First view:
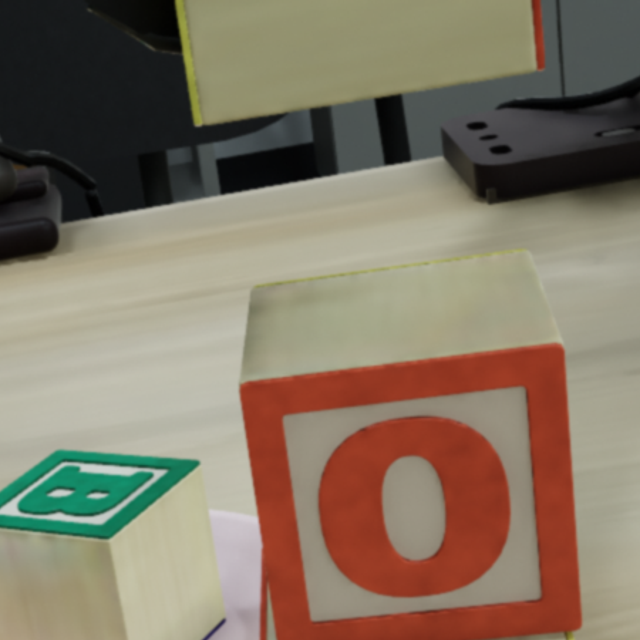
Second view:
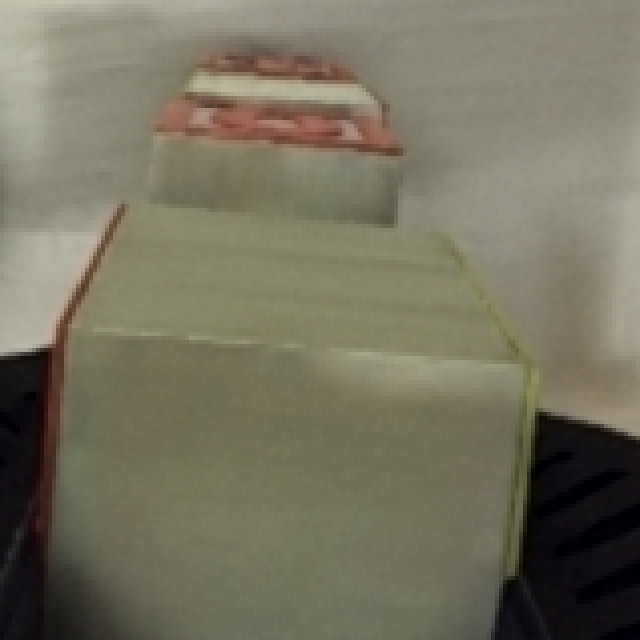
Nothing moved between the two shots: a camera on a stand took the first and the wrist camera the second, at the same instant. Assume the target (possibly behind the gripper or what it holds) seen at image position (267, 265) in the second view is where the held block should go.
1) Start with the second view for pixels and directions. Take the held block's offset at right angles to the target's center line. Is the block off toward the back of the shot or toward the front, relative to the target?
Toward the back
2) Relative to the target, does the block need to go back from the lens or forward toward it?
Forward toward the lens, 3 mm.
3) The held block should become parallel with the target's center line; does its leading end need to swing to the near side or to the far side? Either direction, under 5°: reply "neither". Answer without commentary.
neither
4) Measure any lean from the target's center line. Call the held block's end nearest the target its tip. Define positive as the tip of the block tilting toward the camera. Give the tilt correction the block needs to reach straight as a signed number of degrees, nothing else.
-3
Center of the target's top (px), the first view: [392, 311]
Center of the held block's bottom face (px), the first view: [365, 75]
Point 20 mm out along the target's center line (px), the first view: [370, 105]
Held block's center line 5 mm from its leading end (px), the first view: [358, 20]
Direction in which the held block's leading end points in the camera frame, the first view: [0.18, 0.91, 0.38]
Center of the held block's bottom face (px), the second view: [268, 368]
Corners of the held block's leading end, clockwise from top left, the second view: [120, 200], [447, 231], [413, 532], [92, 504]
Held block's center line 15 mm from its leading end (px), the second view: [272, 454]
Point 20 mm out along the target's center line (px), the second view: [269, 326]
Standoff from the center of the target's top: 22 mm
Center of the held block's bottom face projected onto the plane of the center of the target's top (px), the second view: [266, 292]
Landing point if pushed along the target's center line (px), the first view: [389, 301]
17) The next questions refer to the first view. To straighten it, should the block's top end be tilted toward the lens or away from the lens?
Toward the lens, 3 degrees.
